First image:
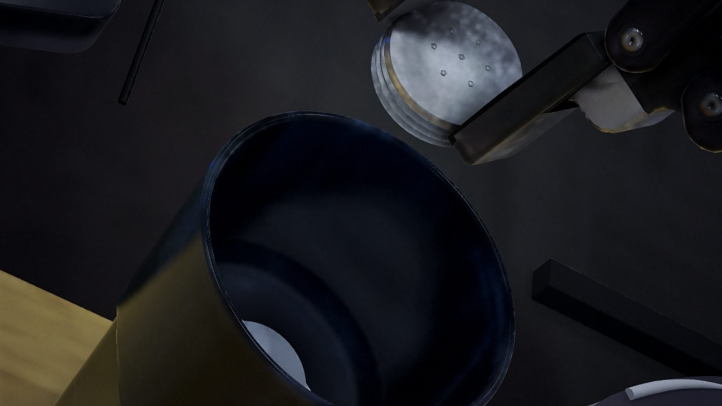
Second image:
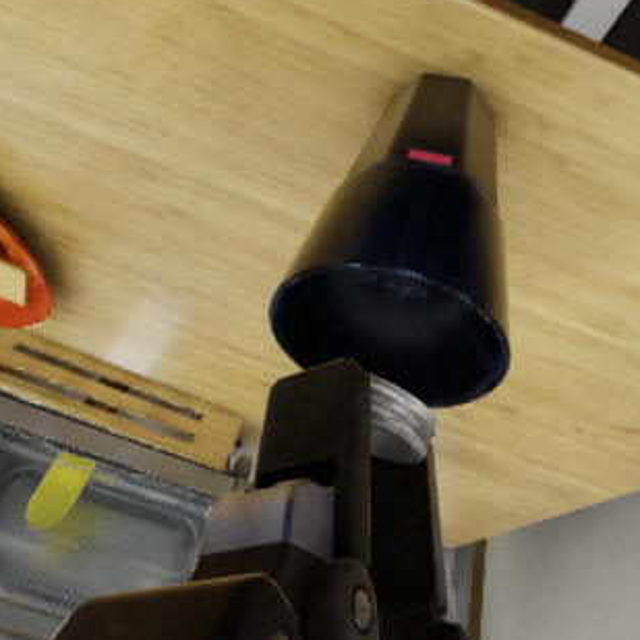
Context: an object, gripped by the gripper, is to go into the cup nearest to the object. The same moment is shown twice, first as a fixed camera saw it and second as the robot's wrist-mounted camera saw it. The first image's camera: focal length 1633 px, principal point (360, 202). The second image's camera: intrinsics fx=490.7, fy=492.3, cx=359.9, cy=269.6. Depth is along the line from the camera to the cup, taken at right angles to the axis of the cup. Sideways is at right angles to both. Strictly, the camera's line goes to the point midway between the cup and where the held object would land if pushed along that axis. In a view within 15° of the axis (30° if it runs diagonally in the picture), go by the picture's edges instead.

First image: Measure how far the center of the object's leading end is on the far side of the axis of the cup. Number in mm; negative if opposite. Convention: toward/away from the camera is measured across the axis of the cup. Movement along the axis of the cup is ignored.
21

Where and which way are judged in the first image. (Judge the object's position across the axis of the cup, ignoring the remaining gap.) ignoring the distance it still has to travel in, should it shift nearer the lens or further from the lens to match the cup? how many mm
nearer the lens, 21 mm

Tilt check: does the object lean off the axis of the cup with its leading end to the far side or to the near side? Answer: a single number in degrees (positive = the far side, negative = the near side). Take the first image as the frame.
13

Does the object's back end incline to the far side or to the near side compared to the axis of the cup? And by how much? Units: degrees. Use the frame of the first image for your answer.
near side, 13°

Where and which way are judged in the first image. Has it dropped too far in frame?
No

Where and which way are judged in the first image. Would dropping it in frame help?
Yes

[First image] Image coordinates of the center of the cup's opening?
(366, 263)

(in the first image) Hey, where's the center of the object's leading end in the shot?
(439, 81)

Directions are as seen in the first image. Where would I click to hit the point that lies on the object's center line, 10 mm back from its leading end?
(459, 58)

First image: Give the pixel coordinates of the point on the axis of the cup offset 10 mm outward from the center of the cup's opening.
(391, 239)

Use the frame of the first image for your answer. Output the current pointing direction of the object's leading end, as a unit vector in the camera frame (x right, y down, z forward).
[-0.37, 0.42, 0.83]

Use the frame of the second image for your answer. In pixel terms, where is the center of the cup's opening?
(383, 348)

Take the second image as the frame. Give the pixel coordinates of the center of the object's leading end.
(374, 398)

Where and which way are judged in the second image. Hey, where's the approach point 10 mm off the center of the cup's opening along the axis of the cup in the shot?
(376, 376)

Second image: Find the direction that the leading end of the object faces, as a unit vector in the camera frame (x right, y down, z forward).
[0.40, -0.77, 0.49]

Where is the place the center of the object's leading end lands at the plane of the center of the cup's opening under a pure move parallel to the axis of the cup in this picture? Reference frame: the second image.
(397, 297)

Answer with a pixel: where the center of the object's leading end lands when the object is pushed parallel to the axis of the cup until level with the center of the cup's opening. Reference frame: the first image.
(361, 160)

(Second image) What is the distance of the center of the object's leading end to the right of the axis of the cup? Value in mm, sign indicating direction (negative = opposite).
1
